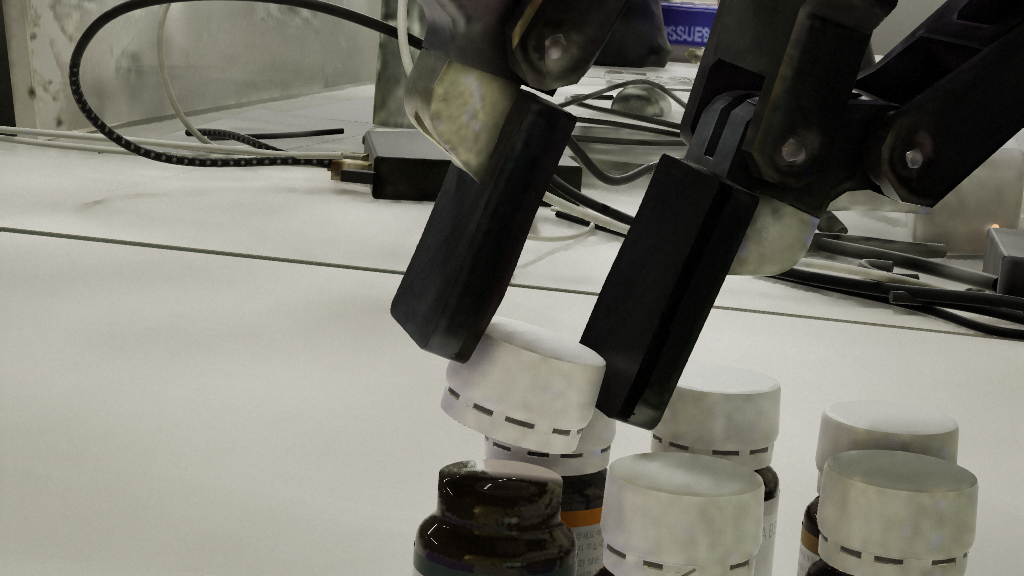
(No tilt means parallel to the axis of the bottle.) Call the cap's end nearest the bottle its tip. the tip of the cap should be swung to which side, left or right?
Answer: right
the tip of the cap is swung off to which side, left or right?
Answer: left
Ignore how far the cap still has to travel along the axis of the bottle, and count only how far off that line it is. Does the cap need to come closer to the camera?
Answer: No.
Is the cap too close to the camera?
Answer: Yes.
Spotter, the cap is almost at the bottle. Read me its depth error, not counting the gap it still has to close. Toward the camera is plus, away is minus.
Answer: +2.3 mm
